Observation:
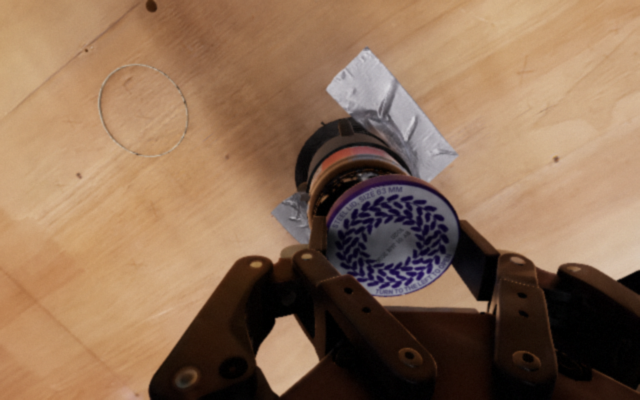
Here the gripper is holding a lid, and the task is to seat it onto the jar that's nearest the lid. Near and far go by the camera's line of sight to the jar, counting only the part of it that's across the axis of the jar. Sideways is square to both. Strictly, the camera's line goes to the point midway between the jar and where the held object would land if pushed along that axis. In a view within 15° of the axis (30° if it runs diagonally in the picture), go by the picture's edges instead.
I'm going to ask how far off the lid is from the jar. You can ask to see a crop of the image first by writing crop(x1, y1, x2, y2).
crop(270, 100, 530, 360)
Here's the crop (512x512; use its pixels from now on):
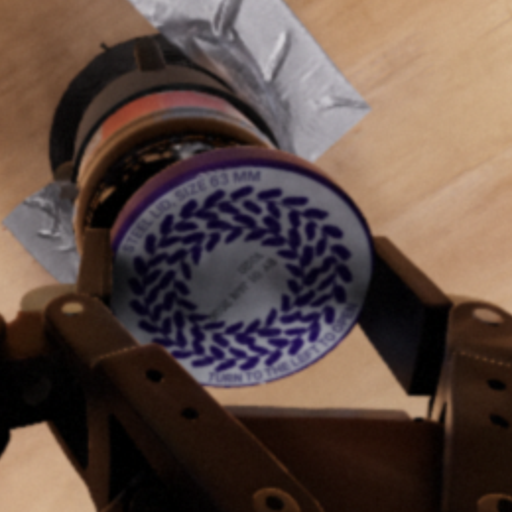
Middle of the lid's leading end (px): (232, 264)
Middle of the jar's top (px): (197, 258)
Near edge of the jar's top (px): (157, 157)
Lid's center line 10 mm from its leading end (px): (239, 286)
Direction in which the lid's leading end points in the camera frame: [0.01, -0.44, 0.90]
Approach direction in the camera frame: [0.03, -0.29, 0.96]
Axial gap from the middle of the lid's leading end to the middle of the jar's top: 5.3 mm
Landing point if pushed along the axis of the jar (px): (228, 256)
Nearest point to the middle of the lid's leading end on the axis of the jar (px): (200, 266)
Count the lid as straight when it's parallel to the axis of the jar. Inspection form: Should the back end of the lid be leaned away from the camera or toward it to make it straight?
The back end should be leaned 9° toward the camera.
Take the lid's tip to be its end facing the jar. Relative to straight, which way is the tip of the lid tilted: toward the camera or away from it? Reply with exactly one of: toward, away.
toward
